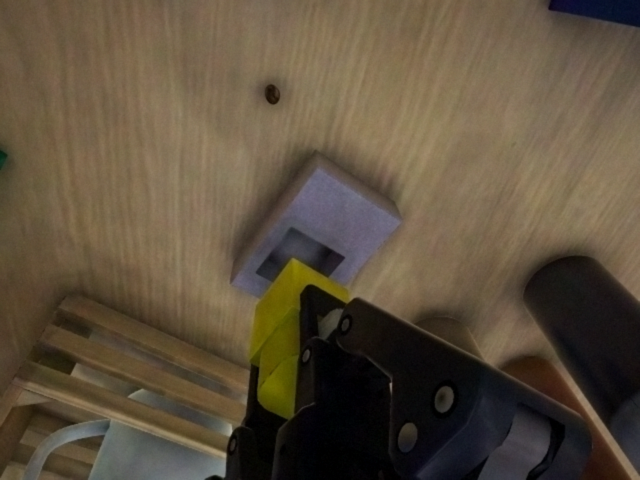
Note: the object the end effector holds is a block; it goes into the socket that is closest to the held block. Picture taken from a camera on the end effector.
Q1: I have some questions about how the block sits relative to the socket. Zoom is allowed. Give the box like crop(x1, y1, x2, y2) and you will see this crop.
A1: crop(230, 190, 430, 390)
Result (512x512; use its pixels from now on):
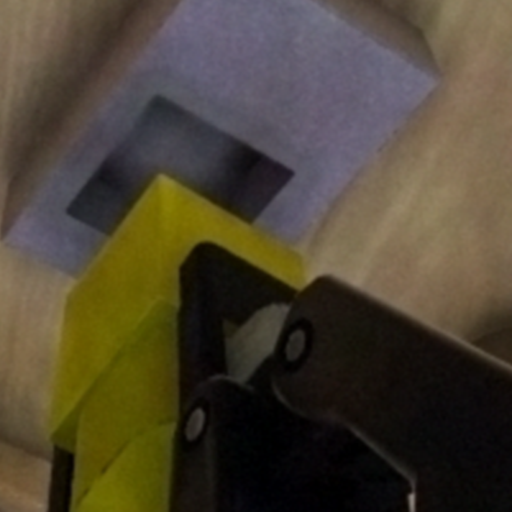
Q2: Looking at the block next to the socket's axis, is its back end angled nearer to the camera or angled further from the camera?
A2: Nearer
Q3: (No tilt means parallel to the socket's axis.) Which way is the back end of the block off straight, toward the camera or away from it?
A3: Toward the camera, by 7°.
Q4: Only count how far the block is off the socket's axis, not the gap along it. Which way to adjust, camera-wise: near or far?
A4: Near.
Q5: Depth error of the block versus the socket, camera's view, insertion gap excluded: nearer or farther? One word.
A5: farther
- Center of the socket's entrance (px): (179, 192)
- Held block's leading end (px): (183, 278)
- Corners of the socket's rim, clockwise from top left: (156, 92), (296, 172), (200, 282), (63, 212)
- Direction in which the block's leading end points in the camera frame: [-0.06, -0.43, 0.90]
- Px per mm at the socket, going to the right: 5.1
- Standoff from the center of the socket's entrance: 21.8 mm
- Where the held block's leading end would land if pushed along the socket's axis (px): (180, 206)
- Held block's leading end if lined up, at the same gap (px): (182, 263)
